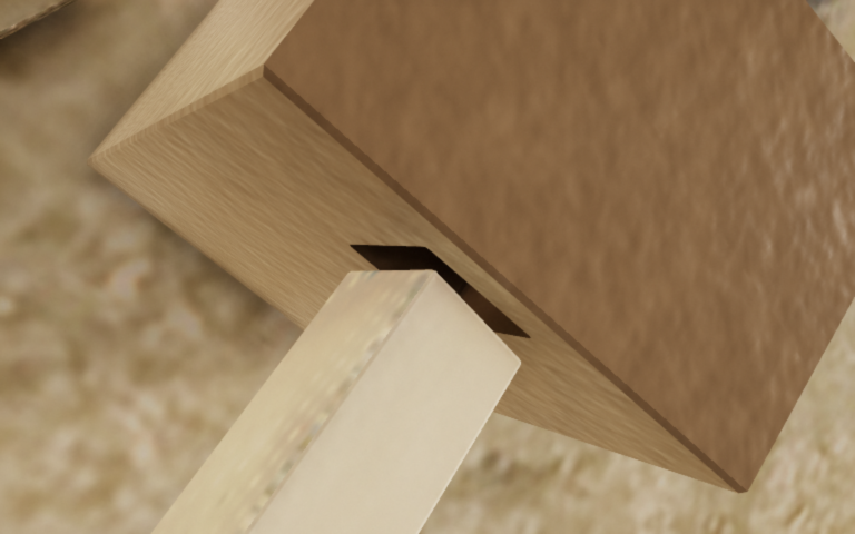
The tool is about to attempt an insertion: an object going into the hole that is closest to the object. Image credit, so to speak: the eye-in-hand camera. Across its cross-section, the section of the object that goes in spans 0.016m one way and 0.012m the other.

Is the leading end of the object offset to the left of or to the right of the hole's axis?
right

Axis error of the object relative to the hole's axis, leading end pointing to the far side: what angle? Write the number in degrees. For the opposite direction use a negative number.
4

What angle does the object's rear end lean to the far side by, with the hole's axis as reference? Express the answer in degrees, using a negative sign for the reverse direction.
-4

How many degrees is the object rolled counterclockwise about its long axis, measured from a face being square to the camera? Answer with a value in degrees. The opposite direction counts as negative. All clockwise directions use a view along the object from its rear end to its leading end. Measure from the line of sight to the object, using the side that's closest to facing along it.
-24

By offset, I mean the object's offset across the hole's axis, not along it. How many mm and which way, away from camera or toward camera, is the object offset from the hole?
4.2 mm toward the camera.

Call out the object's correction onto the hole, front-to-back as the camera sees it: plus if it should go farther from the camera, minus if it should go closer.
+4.2 mm

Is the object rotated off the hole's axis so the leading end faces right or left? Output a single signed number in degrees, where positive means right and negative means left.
1

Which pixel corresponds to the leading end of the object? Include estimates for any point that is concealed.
[433, 309]

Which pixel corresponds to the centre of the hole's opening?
[434, 288]

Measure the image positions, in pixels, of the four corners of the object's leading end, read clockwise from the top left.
[348, 269], [435, 266], [530, 354], [432, 343]

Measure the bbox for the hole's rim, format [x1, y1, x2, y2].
[347, 244, 533, 339]

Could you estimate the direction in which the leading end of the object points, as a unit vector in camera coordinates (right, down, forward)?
[0.55, -0.77, 0.32]

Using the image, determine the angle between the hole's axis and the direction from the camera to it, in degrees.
77

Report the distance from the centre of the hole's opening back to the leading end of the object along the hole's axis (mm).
2.5

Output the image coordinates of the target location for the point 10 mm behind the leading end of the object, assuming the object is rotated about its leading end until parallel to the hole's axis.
[366, 407]

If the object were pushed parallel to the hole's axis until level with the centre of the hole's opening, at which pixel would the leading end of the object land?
[450, 285]
